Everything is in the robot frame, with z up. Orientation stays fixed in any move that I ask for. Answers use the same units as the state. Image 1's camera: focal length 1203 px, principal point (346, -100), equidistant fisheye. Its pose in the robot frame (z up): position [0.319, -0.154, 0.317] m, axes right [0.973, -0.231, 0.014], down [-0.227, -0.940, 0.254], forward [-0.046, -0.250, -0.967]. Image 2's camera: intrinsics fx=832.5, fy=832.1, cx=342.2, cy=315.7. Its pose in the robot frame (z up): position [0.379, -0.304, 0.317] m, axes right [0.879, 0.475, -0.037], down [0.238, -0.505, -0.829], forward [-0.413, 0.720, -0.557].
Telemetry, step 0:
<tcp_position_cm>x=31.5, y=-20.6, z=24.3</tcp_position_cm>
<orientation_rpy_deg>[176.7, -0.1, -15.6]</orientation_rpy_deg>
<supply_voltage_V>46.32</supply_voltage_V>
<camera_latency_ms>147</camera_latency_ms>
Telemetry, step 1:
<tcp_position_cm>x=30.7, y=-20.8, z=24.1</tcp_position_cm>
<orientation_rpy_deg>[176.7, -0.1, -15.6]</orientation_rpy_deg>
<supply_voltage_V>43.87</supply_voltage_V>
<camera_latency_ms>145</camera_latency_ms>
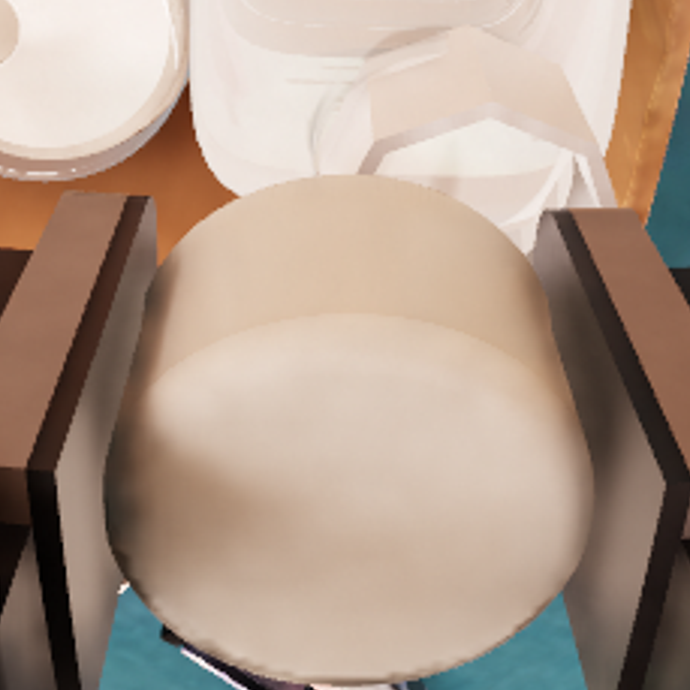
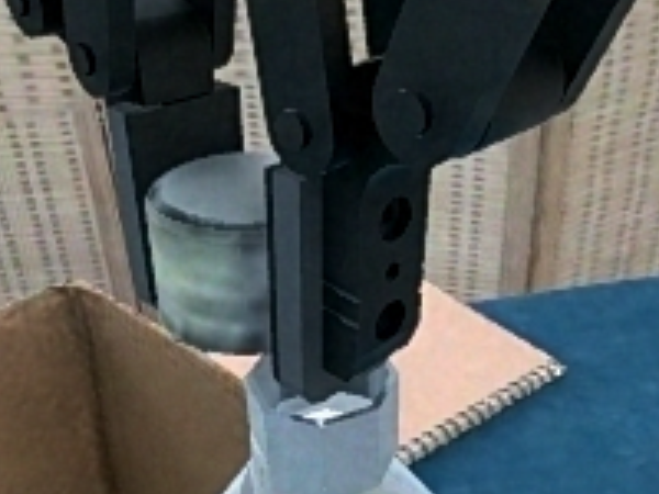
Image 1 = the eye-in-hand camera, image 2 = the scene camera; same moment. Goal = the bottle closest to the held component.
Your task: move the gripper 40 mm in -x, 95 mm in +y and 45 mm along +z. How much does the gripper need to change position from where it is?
x=-4.0, y=9.5, z=4.5
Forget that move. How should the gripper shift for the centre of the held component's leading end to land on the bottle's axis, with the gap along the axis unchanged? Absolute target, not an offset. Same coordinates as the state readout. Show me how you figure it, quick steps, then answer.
Now at x=30.7, y=-20.8, z=24.1
Move by x=1.2, y=0.1, z=0.0
x: 30.7 + 1.2 = 31.9
y: -20.8 + 0.1 = -20.7
z: 24.1 + 0.0 = 24.1
Answer: x=31.9, y=-20.7, z=24.1
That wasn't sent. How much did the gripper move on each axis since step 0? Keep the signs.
x=-0.8, y=-0.2, z=-0.2
